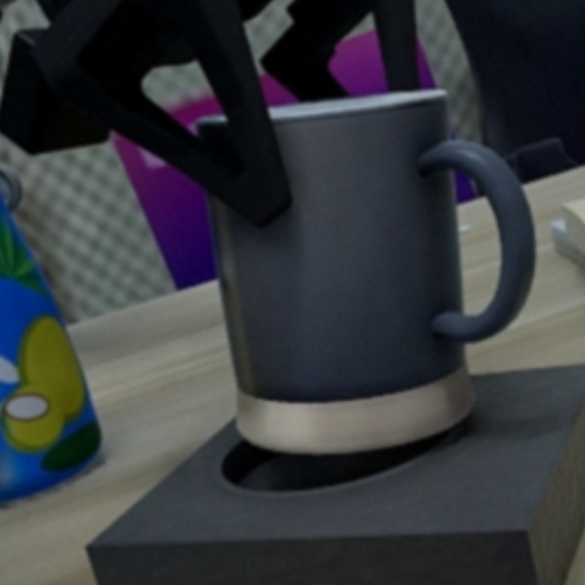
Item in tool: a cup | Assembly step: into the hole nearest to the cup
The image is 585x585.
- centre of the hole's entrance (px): [338, 439]
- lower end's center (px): [356, 416]
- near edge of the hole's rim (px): [347, 483]
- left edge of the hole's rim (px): [220, 468]
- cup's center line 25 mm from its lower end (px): [347, 346]
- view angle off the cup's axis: 72.4 deg
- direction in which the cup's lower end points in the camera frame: [0.12, 0.95, 0.27]
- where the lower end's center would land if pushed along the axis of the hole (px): [360, 433]
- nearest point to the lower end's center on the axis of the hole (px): [333, 421]

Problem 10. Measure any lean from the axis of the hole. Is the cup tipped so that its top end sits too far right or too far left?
right

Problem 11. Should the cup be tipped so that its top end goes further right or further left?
left

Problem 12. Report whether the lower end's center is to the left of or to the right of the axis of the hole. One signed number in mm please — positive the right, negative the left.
8
